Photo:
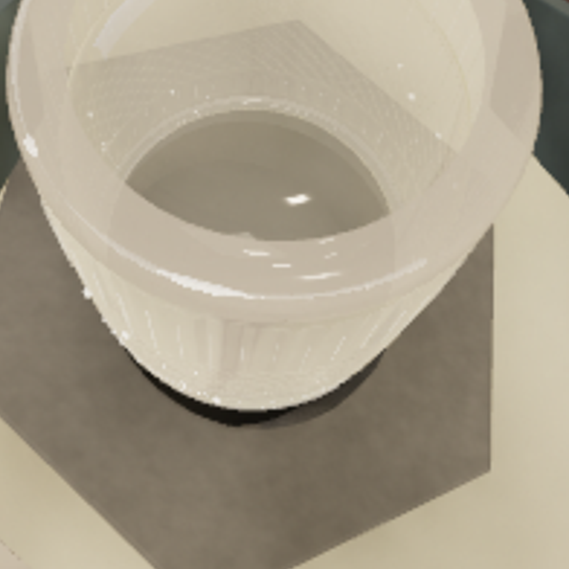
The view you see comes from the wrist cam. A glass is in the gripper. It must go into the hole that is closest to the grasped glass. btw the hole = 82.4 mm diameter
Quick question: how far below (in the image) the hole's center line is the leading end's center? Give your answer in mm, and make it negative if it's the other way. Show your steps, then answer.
Leading end at [251, 239], hole at [258, 261]
Gap along the axis ≈ 9.9 mm
Pushed straight in, it lands at [243, 247]
Its miss has a component of 13.4 px up in the image
Scale that way ≈ 3.68 px/mm
Offset = 13.4 / 3.68 = 3.6 mm
Final answer: -3.6

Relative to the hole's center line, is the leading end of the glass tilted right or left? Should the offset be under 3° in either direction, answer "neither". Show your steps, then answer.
Leading end at [251, 239]
50 mm back along its center line: [259, 164]
If it were straight, that would be at [311, 176]
The difference has a component of 50.0 px left
At about 5.18 px/mm, that's 50.0 / 5.18 = 9.7 mm
Its tail end leans asin(9.7 / 50) = 11° that way, so its leading end points right
Final answer: Right

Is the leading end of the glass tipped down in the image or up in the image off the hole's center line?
Down
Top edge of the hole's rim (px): [256, 121]
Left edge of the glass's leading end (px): [91, 239]
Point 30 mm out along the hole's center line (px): [289, 234]
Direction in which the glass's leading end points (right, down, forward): [-0.01, 0.41, 0.91]
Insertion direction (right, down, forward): [-0.20, 0.37, 0.91]
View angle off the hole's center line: 18°
